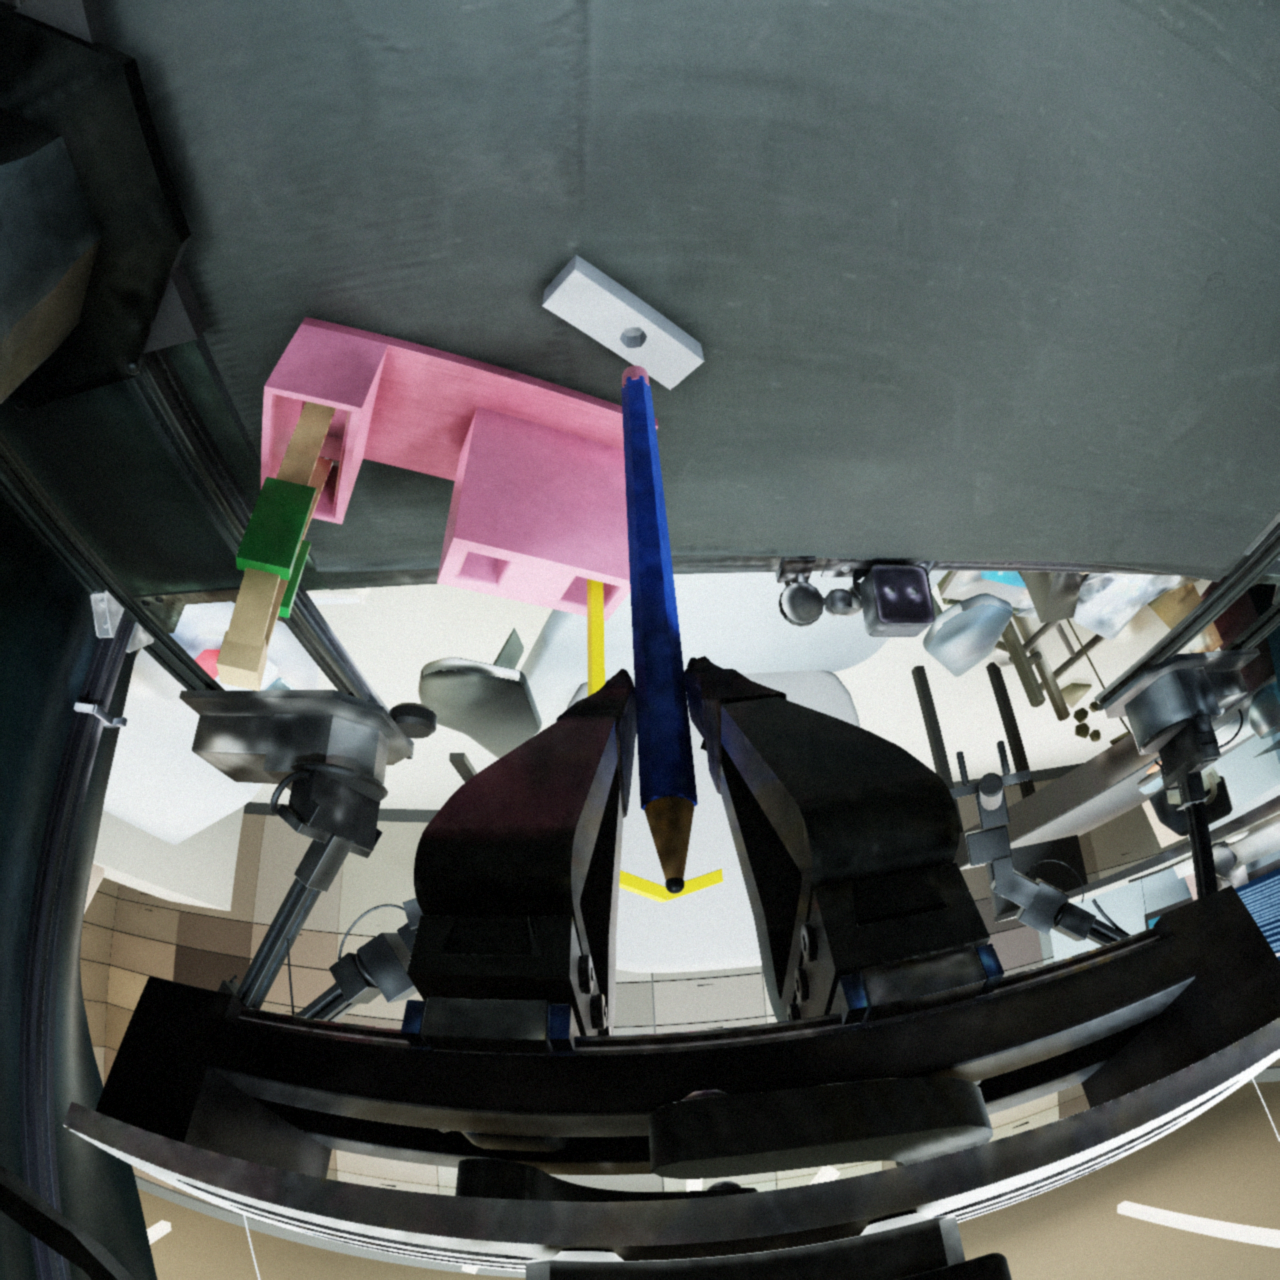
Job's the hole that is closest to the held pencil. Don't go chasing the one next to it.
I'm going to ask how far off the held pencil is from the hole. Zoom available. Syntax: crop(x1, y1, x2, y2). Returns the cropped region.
crop(530, 270, 720, 460)
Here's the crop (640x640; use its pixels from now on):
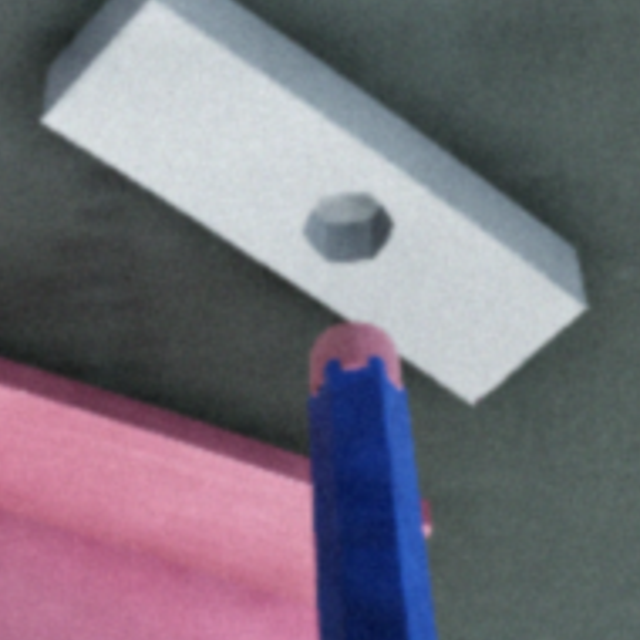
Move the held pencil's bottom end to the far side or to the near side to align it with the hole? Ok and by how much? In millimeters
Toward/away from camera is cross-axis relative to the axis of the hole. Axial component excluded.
2.6 mm to the far side
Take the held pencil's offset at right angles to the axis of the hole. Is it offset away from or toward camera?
Toward
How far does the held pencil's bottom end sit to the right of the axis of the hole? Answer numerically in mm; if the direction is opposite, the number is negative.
-0.5
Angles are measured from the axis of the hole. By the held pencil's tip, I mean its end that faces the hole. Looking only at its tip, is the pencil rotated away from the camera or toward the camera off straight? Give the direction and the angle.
Away from the camera, 9.6°
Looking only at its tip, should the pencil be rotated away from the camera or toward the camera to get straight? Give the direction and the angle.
Toward the camera, 9.6°
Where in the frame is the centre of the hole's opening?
(348, 228)
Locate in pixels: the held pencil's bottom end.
(353, 357)
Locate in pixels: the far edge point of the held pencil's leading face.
(356, 395)
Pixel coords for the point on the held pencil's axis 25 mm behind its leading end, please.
(362, 455)
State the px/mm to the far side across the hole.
6.3
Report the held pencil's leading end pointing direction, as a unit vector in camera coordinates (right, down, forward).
[-0.04, -0.76, 0.65]
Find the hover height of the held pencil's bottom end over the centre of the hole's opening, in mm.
33.6
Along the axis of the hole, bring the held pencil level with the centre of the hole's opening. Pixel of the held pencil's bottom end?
(343, 211)
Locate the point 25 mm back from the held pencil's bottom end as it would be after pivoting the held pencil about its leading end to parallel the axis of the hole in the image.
(362, 486)
